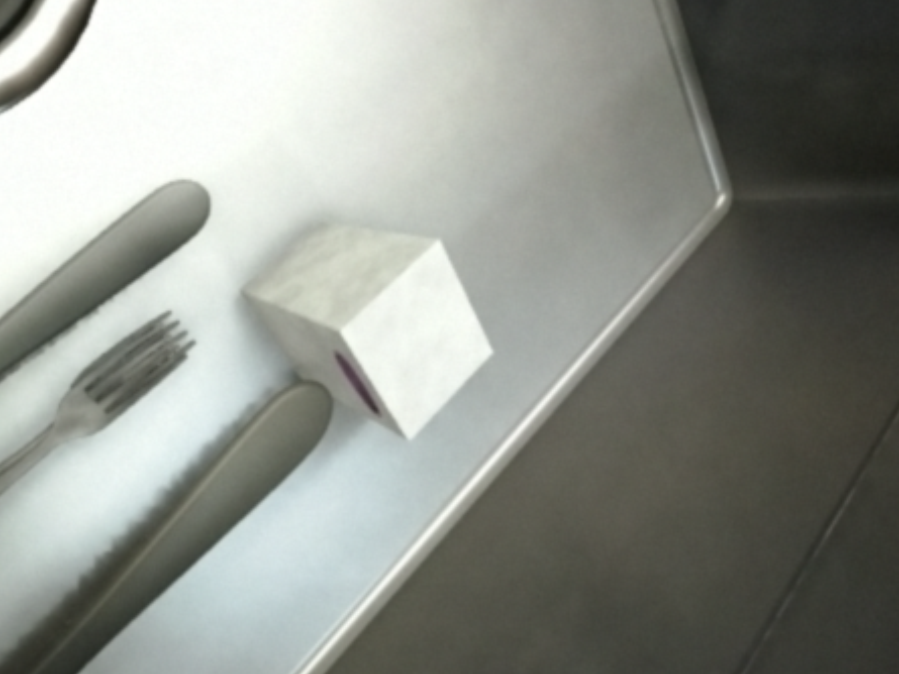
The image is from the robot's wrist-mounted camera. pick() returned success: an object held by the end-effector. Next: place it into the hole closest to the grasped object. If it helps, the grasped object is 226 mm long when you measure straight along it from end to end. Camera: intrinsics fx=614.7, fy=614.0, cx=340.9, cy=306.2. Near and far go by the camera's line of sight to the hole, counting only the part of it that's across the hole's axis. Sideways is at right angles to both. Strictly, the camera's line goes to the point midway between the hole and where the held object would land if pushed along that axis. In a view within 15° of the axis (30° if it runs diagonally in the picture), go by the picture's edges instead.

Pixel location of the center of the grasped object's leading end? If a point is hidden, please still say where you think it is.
(327, 388)
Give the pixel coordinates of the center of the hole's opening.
(357, 384)
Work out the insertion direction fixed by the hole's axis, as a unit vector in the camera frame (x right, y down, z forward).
[0.70, -0.64, 0.32]
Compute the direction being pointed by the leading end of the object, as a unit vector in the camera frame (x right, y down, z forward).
[0.69, -0.65, 0.31]
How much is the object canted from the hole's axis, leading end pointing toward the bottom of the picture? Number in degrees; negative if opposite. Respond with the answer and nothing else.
-1
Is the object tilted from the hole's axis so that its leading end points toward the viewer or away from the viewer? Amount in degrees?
Toward, 1°
